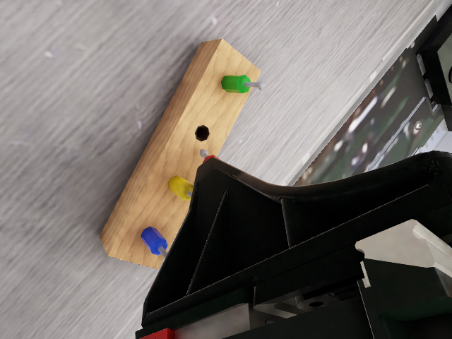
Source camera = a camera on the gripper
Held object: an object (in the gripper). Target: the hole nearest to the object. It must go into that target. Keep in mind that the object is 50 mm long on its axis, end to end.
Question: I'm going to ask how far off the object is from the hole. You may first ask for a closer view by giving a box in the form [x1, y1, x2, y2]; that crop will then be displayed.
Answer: [160, 100, 260, 200]
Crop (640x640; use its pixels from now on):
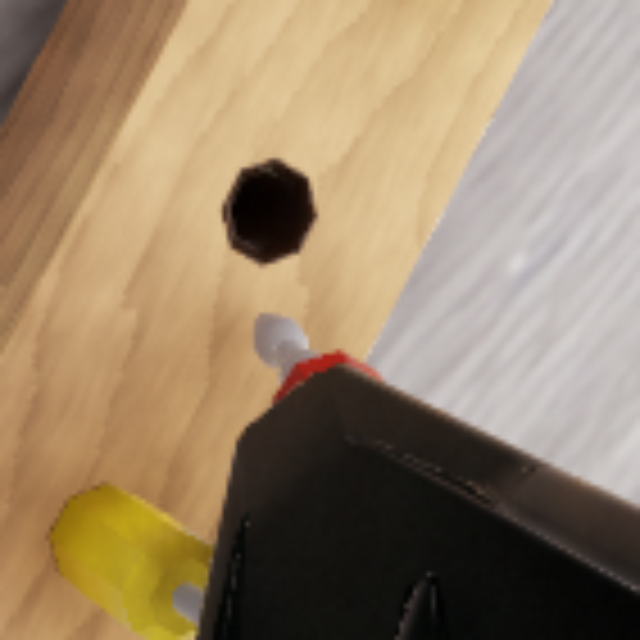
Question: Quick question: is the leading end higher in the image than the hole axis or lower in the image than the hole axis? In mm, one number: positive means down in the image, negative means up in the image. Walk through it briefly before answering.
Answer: Leading end at (263, 320), hole at (269, 212)
Gap along the axis ≈ 2.3 mm
Pushed straight in, it lands at (251, 315)
Its miss has a component of 103.0 px down in the image
Scale that way ≈ 11.36 px/mm
Offset = 103.0 / 11.36 = 9.1 mm
Final answer: 9.1
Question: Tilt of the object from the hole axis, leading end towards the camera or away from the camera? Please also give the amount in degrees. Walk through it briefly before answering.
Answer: Leading end at (263, 320)
10 mm back along its center line: (298, 367)
If it were straight, that would be at (316, 343)
The difference has a component of 6.3 px towards the camera
At about 10.33 px/mm, that's 6.3 / 10.33 = 0.6 mm
Its tail end leans asin(0.6 / 10) = 3° that way, so its leading end points away from the camera
Final answer: away, 3°
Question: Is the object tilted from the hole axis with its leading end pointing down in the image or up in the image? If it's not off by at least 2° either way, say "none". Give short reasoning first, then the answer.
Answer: Leading end at (263, 320)
10 mm back along its center line: (298, 367)
If it were straight, that would be at (316, 343)
The difference has a component of 28.9 px down in the image
At about 11.94 px/mm, that's 28.9 / 11.94 = 2.4 mm
Its tail end leans asin(2.4 / 10) = 14° that way, so its leading end points up in the image
Final answer: up
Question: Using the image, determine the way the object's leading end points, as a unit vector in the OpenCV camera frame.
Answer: [-0.36, -0.44, 0.82]
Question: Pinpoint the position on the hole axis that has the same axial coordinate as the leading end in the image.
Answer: (281, 216)
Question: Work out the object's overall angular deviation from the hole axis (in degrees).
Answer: 14°
